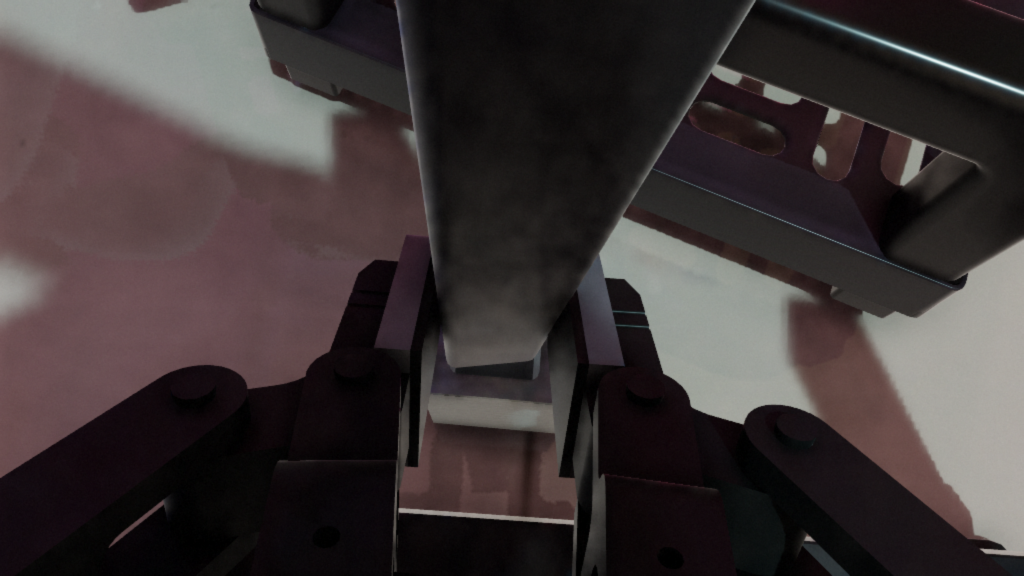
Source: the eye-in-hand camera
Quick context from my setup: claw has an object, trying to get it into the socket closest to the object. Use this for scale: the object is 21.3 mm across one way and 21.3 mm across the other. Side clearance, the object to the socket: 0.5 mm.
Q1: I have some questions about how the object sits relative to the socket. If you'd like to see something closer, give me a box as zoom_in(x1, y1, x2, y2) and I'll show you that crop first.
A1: zoom_in(340, 110, 650, 420)
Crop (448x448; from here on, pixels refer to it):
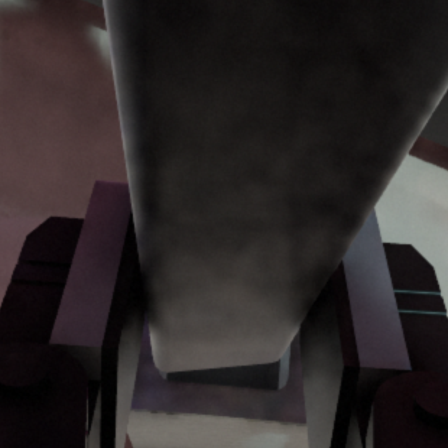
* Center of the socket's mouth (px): x=227, y=322
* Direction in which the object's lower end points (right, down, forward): [-0.06, 0.24, 0.97]
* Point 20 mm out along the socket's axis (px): x=230, y=289
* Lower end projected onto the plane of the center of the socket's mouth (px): x=213, y=320
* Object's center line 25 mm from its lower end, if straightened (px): x=215, y=255

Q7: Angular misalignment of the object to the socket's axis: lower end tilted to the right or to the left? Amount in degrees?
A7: 1 deg left

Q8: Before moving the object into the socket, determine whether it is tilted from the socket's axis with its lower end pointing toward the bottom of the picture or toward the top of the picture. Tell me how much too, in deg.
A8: 4 deg up

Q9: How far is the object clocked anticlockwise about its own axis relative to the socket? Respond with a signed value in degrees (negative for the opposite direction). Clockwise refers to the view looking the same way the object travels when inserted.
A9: 11

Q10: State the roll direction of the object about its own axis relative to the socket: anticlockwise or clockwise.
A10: Anticlockwise

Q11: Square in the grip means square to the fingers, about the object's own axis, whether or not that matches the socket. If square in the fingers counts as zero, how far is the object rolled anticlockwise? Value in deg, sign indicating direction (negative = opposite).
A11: 9
